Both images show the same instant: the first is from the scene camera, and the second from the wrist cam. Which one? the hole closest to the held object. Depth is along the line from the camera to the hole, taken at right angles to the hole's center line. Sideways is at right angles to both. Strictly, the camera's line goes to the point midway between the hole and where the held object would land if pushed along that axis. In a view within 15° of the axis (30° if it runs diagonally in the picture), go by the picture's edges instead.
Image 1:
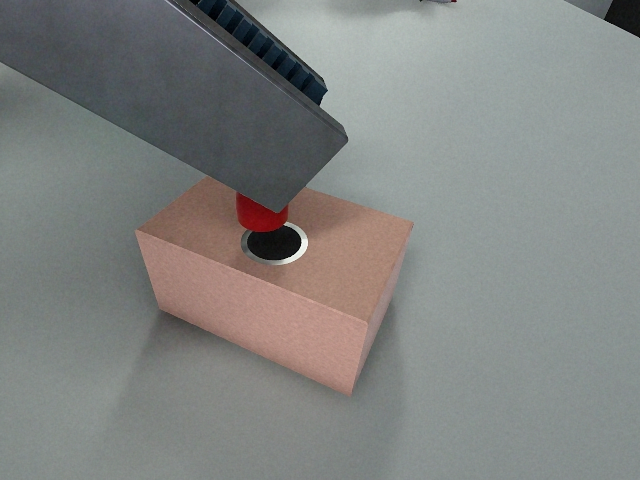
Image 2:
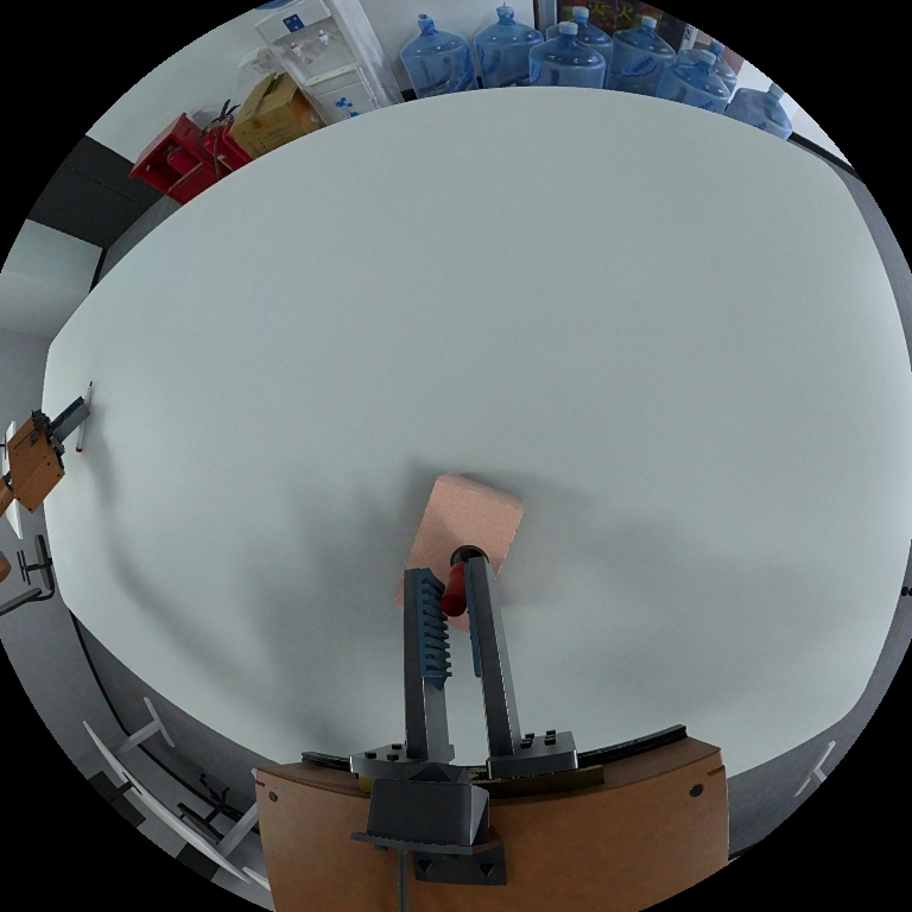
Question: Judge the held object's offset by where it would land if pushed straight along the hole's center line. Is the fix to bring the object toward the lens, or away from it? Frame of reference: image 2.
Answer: Toward the lens, 3.6 mm.

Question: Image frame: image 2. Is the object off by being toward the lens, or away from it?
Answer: Away from the lens, 3.6 mm.

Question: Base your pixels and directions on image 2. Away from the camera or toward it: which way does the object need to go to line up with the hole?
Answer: toward
